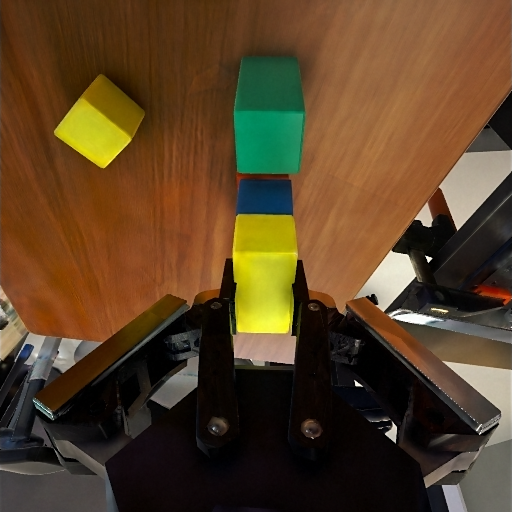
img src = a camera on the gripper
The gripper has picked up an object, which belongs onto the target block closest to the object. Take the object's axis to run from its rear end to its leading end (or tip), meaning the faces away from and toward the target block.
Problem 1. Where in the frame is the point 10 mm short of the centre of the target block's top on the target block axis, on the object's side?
(263, 267)

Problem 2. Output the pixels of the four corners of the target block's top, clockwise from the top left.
(234, 213), (294, 214), (286, 286), (239, 285)

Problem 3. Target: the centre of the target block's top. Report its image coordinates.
(263, 254)

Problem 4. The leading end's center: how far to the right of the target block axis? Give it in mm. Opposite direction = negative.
0.1

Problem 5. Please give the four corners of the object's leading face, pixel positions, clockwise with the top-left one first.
(236, 212), (294, 213), (286, 293), (239, 292)

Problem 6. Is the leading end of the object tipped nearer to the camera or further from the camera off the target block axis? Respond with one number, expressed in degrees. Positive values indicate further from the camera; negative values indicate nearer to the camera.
6

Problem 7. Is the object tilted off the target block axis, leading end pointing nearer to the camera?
No

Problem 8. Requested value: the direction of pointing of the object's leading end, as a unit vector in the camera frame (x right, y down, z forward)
[0.02, -0.68, 0.73]

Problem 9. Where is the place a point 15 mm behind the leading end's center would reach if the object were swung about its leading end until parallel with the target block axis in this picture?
(263, 279)

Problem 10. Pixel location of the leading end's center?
(263, 257)

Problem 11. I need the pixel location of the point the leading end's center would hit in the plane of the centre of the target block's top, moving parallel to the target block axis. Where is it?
(263, 252)

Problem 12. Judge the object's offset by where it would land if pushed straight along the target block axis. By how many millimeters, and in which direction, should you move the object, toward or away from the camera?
1.8 mm away from the camera

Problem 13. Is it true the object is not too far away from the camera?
Yes

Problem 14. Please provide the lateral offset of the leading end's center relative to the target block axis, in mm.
1.8
